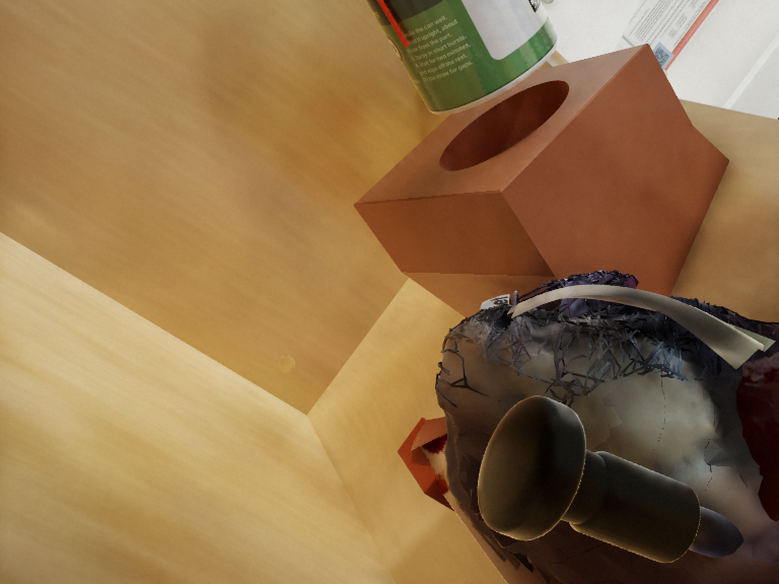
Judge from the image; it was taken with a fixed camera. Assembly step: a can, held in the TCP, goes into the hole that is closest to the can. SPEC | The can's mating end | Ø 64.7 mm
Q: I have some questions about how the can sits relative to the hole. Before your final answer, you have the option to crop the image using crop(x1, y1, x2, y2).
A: crop(350, 0, 650, 300)
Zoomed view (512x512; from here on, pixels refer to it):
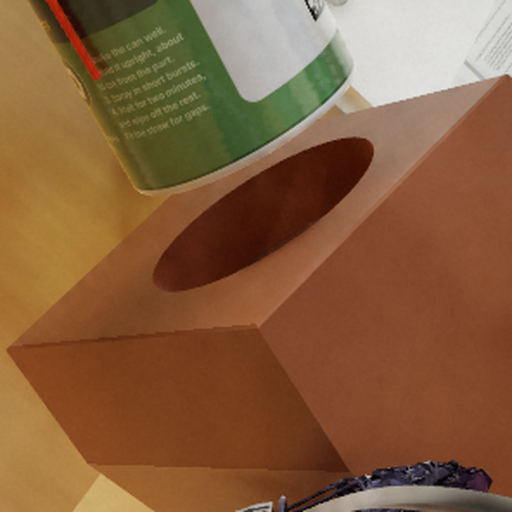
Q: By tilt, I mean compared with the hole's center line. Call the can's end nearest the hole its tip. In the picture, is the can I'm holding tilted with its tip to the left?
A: Yes
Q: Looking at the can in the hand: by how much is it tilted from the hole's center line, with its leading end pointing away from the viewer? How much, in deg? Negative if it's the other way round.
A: 1.0
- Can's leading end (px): x=245, y=130
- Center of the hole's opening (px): x=260, y=213
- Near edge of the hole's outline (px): x=280, y=247
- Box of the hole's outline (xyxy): [152, 137, 373, 291]
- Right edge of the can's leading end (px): x=355, y=67
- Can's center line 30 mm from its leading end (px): x=191, y=28
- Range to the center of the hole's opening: 45.5 cm
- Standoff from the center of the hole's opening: 20.9 mm
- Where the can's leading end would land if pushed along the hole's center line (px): x=286, y=196
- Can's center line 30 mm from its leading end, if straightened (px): x=185, y=32
